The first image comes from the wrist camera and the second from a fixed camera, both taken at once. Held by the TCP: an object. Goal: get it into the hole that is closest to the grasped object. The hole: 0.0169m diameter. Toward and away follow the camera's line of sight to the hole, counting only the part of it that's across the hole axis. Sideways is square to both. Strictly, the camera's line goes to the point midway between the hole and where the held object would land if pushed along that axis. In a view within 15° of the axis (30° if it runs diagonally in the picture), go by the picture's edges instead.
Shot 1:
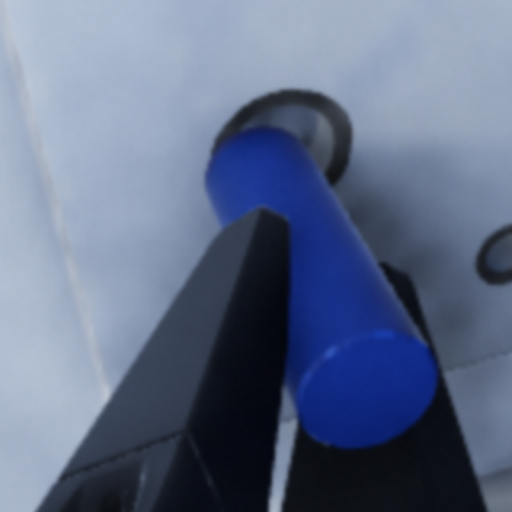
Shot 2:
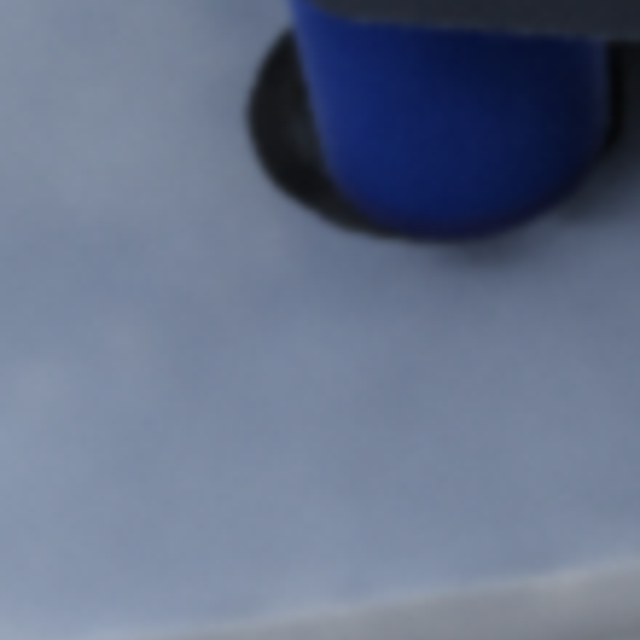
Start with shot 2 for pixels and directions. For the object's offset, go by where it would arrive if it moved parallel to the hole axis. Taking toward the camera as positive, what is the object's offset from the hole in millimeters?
4 mm

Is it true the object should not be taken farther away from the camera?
No

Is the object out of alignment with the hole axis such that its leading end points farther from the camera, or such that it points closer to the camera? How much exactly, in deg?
4° farther

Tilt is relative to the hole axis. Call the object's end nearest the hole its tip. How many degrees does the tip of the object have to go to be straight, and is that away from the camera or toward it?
4°, toward the camera
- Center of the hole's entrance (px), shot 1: (281, 156)
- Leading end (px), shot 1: (257, 174)
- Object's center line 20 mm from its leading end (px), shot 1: (294, 248)
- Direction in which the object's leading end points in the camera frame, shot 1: [-0.22, -0.49, 0.85]
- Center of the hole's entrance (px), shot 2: (434, 100)
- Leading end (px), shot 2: (464, 131)
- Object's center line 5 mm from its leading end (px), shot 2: (455, 72)
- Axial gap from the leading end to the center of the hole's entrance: 1 mm
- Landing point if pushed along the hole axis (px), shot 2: (464, 148)
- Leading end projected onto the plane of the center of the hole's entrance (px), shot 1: (255, 169)
